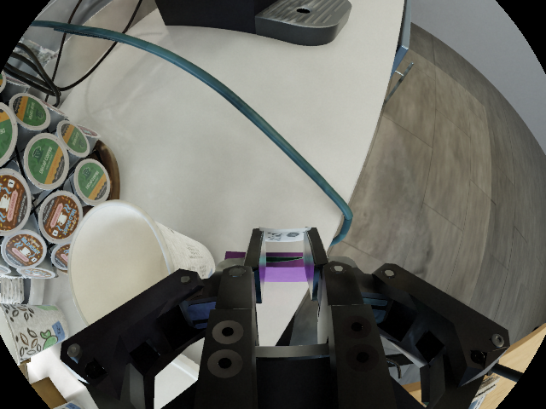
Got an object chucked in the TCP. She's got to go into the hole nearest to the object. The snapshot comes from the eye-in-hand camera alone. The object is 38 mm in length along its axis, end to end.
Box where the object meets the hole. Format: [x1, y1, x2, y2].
[230, 170, 340, 280]
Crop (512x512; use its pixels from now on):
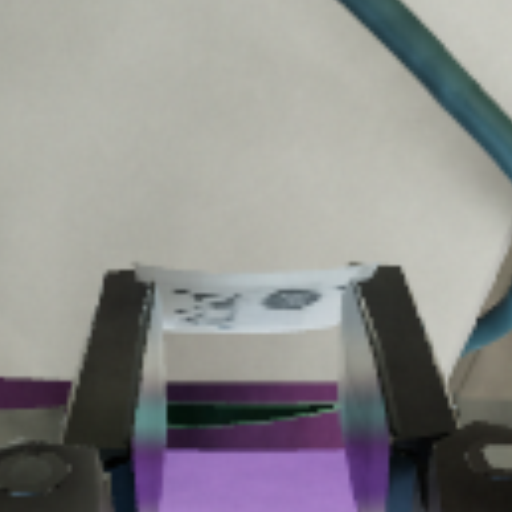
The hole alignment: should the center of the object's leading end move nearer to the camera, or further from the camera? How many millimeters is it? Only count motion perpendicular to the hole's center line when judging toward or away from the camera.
Nearer, 12 mm
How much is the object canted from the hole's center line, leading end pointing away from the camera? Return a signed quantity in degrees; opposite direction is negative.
+24
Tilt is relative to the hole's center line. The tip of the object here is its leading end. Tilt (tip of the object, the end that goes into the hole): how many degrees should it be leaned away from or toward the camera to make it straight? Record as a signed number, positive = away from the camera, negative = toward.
-24°
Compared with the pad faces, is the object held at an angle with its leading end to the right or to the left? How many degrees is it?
Left, 1 degree
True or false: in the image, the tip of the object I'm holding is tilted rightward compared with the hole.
False
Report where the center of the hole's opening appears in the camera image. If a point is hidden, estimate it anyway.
[236, 416]
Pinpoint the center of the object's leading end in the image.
[244, 330]
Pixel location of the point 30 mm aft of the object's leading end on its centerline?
[253, 284]
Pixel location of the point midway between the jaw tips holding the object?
[251, 340]
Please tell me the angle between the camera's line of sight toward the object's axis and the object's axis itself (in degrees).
10 degrees
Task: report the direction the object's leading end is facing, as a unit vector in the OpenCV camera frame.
[0.01, 0.34, 0.94]
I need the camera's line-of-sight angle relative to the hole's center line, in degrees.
29 degrees
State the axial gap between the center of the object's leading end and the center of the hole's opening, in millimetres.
4 mm
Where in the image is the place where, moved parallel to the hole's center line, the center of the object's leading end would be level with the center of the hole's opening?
[243, 346]
